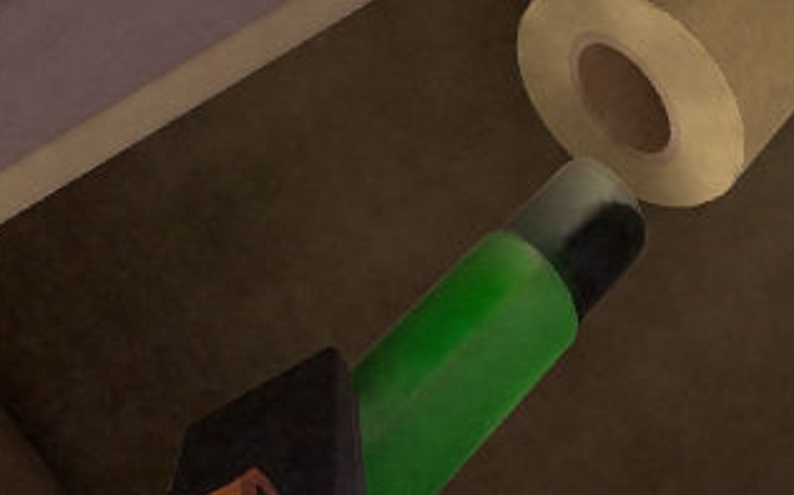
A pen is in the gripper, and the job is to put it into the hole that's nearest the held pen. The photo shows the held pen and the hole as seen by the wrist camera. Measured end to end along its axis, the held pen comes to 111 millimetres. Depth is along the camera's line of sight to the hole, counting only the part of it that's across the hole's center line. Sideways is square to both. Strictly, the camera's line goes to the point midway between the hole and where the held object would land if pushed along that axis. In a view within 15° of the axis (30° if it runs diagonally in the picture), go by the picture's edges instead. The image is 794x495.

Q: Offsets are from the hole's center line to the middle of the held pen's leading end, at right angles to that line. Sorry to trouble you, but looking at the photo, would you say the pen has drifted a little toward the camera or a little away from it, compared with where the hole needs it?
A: away
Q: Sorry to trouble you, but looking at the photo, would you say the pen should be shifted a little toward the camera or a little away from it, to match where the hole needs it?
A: toward
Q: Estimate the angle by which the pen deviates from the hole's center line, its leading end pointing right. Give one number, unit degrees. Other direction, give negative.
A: 1.0
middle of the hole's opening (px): (623, 99)
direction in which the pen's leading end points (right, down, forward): [0.60, -0.50, 0.62]
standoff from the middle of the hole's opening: 13.9 mm
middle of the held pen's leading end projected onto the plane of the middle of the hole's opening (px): (659, 149)
